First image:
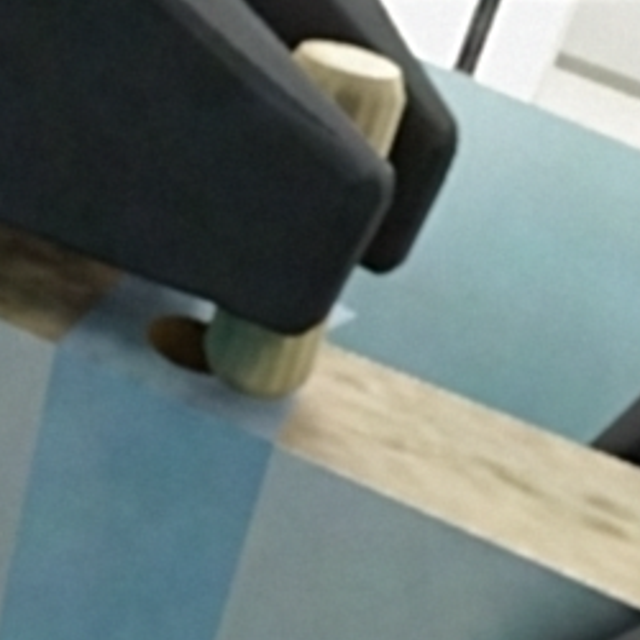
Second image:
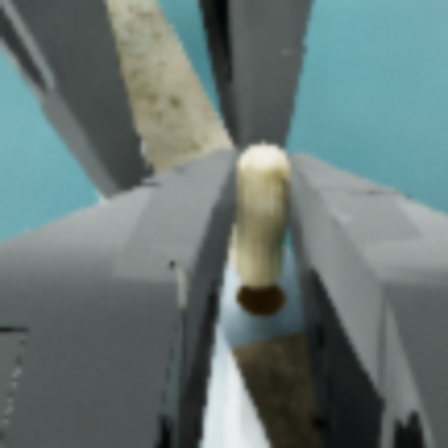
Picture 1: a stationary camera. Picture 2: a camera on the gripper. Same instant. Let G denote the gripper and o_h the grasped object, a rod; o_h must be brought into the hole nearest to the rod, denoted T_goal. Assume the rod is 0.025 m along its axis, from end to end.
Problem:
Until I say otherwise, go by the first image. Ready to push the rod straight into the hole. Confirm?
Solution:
No. Move the rod 4.5 mm to the left and 1.9 mm further from the camera. Then push it straight in.
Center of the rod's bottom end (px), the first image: (252,374)
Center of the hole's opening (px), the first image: (197,344)
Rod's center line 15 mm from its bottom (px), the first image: (308,191)
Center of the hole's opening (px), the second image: (260,297)
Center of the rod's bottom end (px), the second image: (258,274)
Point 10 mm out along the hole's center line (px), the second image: (262,252)
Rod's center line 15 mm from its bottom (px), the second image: (262,206)
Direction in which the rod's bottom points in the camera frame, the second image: [-0.01, 0.81, 0.59]
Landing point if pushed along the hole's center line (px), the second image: (258,275)
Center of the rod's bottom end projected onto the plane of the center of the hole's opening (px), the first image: (251,377)
